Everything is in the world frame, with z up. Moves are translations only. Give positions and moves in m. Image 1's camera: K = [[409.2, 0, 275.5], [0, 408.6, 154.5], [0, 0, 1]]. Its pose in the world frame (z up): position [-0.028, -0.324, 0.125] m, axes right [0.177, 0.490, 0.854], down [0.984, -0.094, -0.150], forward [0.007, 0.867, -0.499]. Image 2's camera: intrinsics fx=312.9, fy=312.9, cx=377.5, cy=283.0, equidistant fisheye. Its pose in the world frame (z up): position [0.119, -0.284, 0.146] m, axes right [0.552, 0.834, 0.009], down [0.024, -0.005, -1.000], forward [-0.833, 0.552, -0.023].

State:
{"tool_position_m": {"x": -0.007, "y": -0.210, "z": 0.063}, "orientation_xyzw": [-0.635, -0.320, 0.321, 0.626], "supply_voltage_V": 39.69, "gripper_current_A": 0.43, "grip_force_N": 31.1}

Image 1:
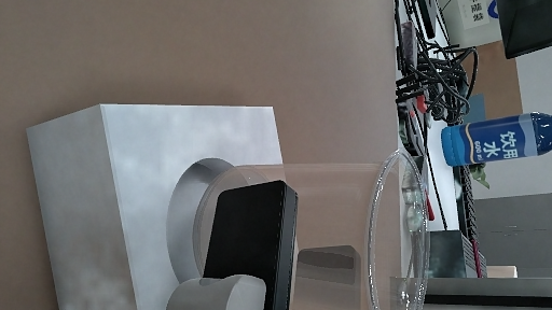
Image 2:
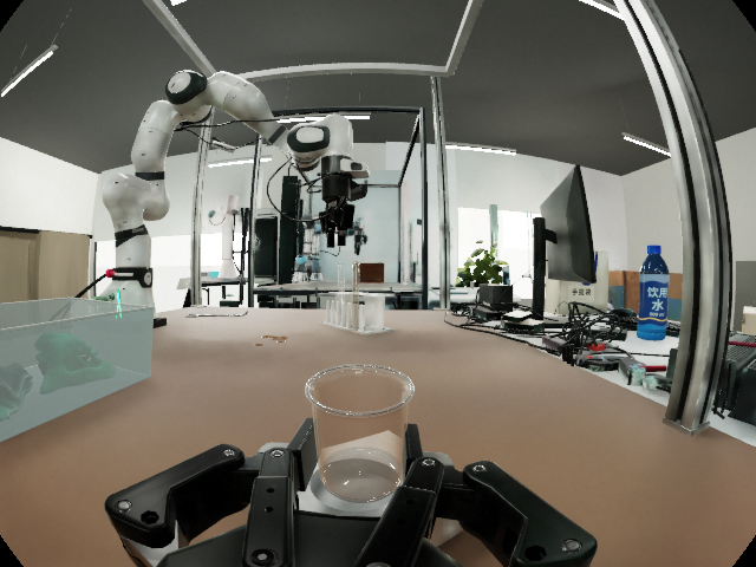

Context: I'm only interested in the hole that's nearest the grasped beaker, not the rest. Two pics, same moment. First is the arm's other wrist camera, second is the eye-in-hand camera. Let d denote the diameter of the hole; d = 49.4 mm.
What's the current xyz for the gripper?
{"x": -0.007, "y": -0.210, "z": 0.063}

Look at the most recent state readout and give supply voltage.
39.69 V
